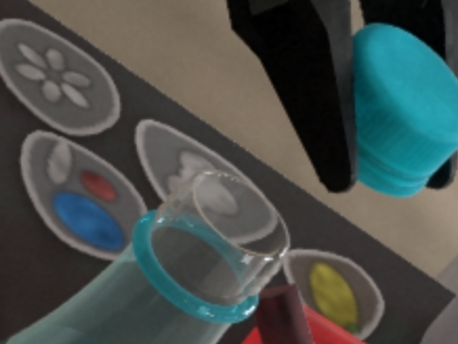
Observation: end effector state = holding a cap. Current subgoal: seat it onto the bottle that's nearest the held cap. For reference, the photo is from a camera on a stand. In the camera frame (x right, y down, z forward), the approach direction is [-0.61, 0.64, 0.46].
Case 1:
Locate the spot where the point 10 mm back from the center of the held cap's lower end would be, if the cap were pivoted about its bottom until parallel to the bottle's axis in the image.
[392, 98]
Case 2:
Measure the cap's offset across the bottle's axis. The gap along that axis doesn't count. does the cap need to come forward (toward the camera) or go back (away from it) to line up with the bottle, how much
forward, 12.0 mm
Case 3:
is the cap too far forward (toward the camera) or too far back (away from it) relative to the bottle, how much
too far back, 12.0 mm
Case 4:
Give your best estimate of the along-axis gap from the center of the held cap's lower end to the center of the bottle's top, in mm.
25.5
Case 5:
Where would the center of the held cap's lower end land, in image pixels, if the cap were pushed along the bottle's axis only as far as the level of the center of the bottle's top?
[289, 217]
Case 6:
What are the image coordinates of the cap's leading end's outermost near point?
[336, 164]
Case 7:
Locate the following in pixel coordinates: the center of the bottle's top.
[239, 214]
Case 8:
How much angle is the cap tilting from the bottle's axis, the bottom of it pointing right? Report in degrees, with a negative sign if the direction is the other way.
-5
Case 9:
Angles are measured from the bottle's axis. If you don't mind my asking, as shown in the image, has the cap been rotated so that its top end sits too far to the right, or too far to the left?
Its top end sits 5° too far to the right.
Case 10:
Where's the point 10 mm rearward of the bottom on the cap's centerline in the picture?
[395, 102]
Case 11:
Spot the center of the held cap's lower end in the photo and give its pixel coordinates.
[362, 133]
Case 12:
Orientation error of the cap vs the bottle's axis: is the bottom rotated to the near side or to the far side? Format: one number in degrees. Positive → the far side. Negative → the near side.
4
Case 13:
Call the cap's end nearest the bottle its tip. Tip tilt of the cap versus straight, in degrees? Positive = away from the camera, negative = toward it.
+4°
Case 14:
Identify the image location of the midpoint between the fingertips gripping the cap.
[393, 190]
